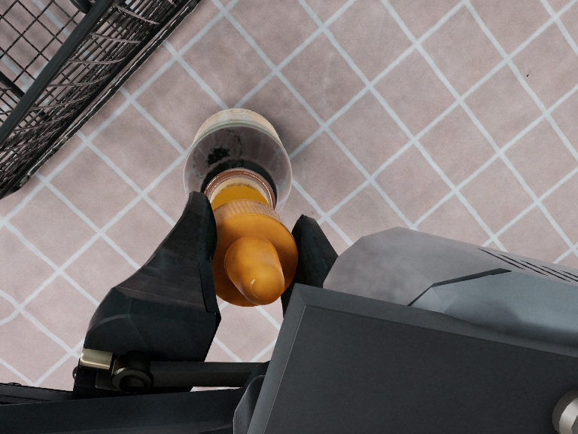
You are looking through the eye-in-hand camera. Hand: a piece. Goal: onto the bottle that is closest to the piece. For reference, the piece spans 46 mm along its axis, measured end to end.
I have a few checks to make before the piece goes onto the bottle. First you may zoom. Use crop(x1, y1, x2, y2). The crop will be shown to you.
crop(140, 130, 350, 340)
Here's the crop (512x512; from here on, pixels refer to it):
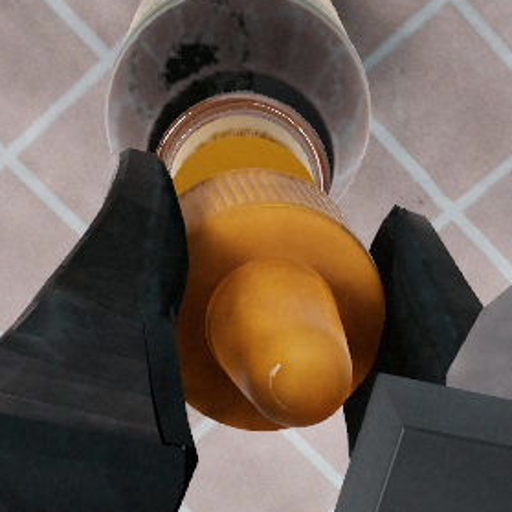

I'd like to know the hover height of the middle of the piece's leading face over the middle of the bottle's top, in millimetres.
39

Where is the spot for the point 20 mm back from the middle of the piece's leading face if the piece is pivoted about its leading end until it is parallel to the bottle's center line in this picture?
(252, 334)

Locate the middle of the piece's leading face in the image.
(250, 281)

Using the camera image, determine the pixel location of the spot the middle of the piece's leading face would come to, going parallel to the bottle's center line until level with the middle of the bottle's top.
(246, 201)

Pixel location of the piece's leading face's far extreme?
(255, 390)

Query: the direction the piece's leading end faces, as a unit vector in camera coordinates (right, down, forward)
[-0.20, -0.20, 0.96]

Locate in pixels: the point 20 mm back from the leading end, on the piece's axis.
(270, 321)

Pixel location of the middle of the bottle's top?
(242, 211)

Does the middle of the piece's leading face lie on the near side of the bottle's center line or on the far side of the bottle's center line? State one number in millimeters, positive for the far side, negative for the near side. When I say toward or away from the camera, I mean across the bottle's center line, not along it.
-2

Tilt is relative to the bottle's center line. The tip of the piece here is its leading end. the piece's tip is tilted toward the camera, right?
no

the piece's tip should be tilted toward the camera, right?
yes

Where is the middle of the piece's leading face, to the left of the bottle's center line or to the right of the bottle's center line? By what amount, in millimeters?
1 mm right

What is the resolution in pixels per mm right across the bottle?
6.1

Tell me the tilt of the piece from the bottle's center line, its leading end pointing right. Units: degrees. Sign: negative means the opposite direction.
-6

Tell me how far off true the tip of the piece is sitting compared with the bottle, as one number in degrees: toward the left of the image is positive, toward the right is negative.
6°
